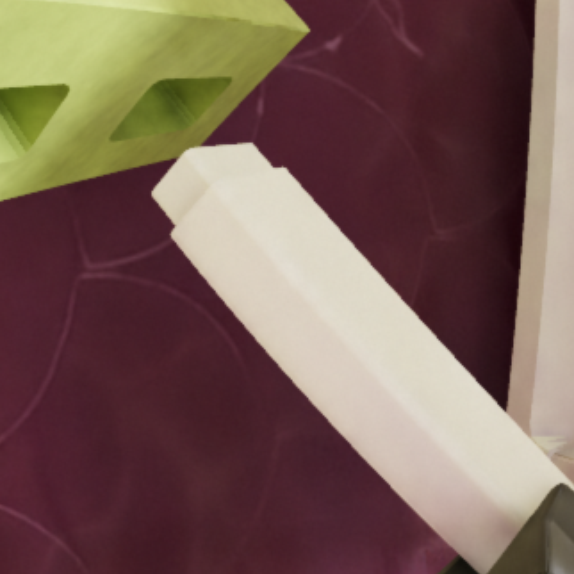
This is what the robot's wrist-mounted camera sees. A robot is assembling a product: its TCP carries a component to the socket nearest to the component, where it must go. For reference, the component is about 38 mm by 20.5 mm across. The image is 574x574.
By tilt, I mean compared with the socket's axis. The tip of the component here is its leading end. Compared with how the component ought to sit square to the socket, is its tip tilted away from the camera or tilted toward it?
Away from the camera
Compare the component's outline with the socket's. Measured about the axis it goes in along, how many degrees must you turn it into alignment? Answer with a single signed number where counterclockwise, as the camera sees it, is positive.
+2.1 degrees
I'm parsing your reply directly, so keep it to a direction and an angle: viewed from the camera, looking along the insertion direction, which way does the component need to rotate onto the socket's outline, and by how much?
counterclockwise 2.1°
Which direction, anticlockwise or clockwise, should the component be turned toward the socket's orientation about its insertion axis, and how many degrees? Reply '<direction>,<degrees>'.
anticlockwise,2.1
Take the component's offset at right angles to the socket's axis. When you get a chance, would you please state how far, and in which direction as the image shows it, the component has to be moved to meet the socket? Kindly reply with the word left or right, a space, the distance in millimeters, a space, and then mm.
right 3.4 mm
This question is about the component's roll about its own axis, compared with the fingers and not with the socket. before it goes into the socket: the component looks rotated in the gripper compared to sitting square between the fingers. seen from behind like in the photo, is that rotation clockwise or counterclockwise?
clockwise
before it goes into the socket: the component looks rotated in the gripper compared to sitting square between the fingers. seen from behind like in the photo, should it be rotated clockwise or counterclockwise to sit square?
counterclockwise
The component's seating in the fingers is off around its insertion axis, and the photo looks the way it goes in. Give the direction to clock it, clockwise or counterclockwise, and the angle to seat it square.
counterclockwise, 2.8°
